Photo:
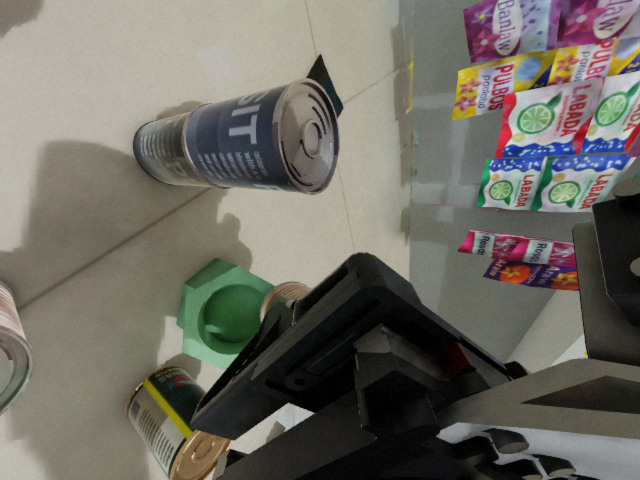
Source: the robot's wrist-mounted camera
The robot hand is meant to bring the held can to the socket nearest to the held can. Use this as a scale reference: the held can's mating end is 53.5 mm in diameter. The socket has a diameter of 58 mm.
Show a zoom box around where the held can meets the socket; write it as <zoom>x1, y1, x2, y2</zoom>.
<zoom>210, 140, 490, 420</zoom>
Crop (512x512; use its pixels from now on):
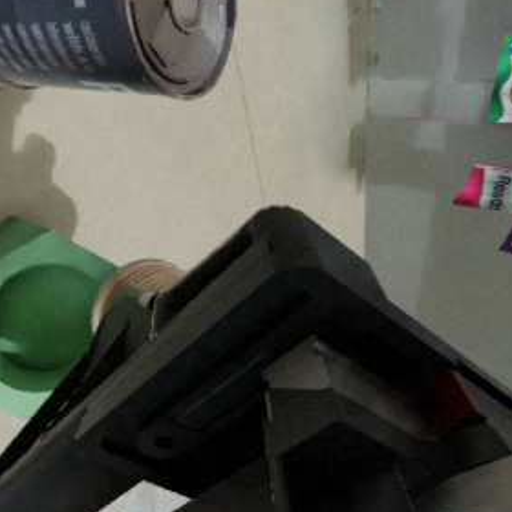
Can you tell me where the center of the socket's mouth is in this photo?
[47, 326]
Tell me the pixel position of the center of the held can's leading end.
[146, 313]
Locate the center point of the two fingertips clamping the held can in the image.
[189, 312]
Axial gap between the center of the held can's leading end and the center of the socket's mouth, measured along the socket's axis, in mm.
Hard to tell from nearly end-on: roughly 0 to 19 mm. A look from the side would settle it.
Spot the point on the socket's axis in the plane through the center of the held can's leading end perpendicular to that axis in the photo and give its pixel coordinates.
[46, 328]
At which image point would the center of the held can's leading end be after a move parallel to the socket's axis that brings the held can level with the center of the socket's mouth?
[144, 311]
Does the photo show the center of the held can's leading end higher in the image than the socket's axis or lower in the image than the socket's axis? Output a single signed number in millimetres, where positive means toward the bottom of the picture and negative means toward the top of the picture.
-4
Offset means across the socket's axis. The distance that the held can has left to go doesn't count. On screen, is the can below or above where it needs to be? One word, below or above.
above
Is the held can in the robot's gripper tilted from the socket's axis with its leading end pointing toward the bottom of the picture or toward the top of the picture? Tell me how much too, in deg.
Up, 4 degrees
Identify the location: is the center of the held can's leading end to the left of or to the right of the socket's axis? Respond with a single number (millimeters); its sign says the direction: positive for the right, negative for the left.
46
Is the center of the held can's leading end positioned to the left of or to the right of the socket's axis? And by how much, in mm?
Right, 46 mm
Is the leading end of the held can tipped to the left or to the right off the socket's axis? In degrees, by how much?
Left, 5 degrees
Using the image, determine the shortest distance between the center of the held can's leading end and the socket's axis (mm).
46 mm
